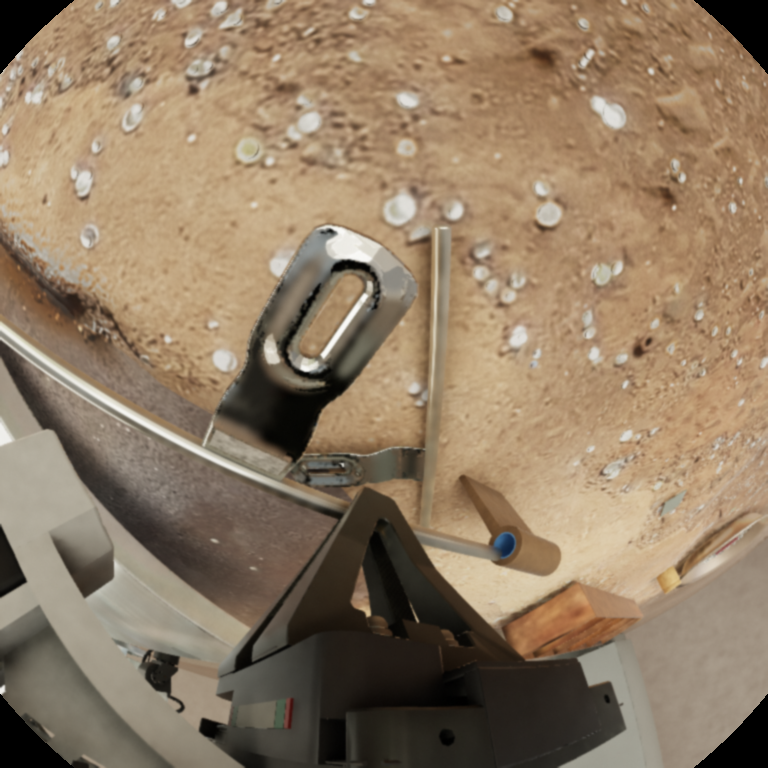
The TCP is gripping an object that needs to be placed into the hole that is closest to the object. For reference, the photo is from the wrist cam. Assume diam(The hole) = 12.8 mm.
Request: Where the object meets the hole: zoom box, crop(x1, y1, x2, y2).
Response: crop(440, 520, 540, 620)
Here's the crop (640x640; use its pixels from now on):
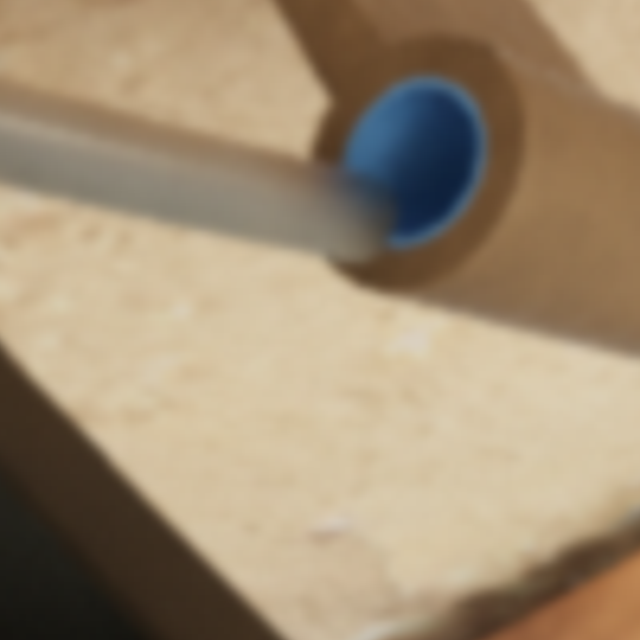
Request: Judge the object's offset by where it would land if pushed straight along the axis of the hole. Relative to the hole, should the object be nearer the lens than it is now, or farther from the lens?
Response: Nearer
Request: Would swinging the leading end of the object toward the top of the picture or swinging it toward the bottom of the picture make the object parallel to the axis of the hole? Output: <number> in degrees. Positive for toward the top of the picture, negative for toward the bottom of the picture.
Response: -3.2
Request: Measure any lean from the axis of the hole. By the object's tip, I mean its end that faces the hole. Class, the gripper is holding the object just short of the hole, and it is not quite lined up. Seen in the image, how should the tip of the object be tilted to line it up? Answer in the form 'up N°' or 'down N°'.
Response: down 3.2°
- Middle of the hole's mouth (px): (411, 161)
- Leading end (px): (369, 219)
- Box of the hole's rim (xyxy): [347, 85, 478, 238]
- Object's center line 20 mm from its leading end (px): (205, 182)
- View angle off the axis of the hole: 37.9°
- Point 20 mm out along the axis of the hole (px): (258, 106)
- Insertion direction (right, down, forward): [0.78, 0.50, 0.37]
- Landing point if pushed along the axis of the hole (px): (373, 221)
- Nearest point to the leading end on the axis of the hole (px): (407, 160)
